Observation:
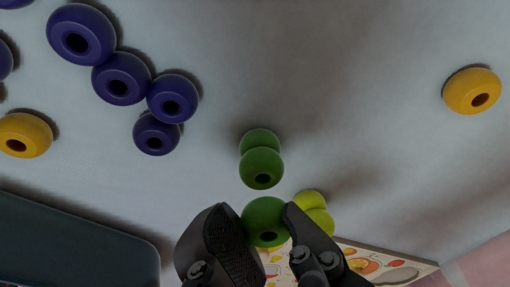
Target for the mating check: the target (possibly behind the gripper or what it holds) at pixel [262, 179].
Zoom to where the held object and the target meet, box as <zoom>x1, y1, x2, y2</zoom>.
<zoom>210, 140, 340, 270</zoom>
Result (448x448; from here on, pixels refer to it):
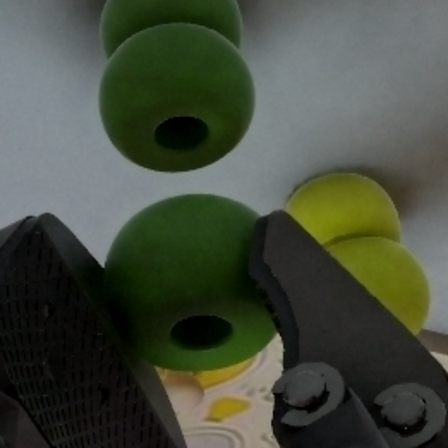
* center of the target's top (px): [181, 135]
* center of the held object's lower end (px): [191, 235]
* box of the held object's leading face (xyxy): [116, 187, 266, 279]
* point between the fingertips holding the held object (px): [198, 257]
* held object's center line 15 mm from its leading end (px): [199, 312]
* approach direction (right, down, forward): [-0.08, -0.68, 0.73]
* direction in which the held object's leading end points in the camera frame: [-0.05, -0.66, 0.75]
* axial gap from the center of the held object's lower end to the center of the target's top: 23.9 mm
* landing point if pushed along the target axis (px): [178, 129]
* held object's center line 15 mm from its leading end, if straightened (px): [201, 314]

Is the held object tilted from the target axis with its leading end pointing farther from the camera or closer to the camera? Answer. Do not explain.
farther

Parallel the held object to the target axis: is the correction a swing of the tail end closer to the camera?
no

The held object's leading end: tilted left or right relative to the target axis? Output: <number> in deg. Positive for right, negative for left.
+1

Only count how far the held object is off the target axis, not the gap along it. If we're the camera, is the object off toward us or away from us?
toward us

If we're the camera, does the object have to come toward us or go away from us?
away from us
